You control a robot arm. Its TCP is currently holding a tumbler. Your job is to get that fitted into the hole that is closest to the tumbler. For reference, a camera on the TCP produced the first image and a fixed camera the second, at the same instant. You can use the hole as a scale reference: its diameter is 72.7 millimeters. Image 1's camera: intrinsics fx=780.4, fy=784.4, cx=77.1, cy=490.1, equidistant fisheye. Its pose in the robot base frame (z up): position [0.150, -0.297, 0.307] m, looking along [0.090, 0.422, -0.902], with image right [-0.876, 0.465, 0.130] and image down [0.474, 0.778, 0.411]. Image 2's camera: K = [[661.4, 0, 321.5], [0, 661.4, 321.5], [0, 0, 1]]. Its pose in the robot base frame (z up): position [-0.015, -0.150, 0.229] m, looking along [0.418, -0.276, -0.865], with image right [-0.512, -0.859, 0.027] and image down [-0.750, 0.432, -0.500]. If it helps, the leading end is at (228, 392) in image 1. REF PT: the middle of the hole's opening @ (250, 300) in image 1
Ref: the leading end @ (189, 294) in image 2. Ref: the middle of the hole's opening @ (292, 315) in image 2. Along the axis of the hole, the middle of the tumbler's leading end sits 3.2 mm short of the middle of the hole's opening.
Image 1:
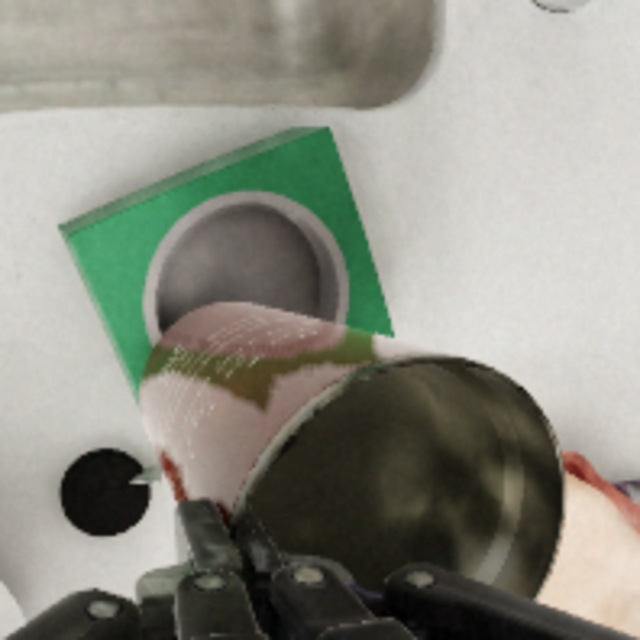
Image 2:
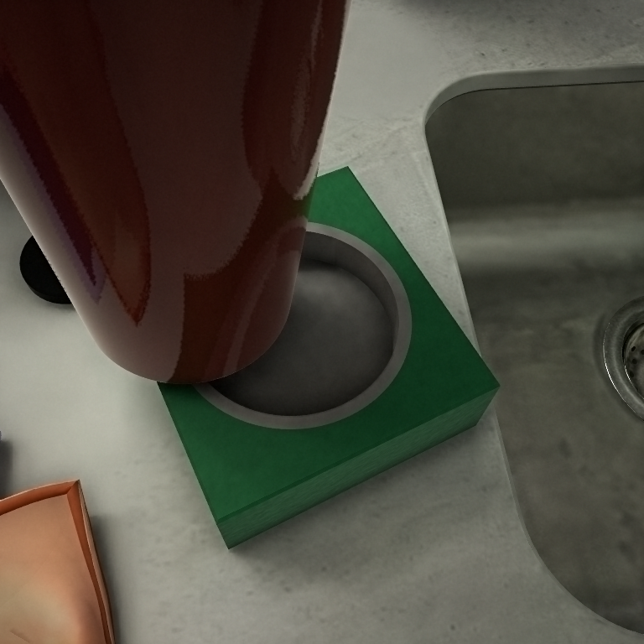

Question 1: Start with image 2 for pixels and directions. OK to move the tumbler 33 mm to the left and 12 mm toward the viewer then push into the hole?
Not yet. That move goes the wrong way. Tilt the tumbler's back end 4 degrees to the left, pivoting on its leading end. Shift the tumbler 33 mm to the right and 12 mm toward the viewer. Then slide it straight in.
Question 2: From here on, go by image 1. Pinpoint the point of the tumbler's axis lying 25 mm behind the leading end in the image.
(249, 410)
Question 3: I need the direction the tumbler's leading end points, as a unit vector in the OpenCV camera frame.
[-0.11, -0.36, 0.93]
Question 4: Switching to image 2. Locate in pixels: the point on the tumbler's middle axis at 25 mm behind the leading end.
(182, 248)
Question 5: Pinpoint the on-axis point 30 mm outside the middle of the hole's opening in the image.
(290, 264)
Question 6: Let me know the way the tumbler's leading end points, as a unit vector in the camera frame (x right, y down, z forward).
[-0.08, 0.52, 0.85]
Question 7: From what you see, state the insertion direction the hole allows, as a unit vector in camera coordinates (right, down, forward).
[-0.03, 0.50, 0.87]
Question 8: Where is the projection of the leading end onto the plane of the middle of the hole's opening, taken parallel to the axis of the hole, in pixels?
(190, 299)
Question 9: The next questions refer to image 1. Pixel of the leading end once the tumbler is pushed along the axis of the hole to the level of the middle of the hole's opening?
(226, 389)
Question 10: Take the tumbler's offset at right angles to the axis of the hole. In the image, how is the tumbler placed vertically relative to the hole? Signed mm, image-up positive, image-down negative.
-34 mm
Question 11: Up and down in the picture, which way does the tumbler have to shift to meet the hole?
Up
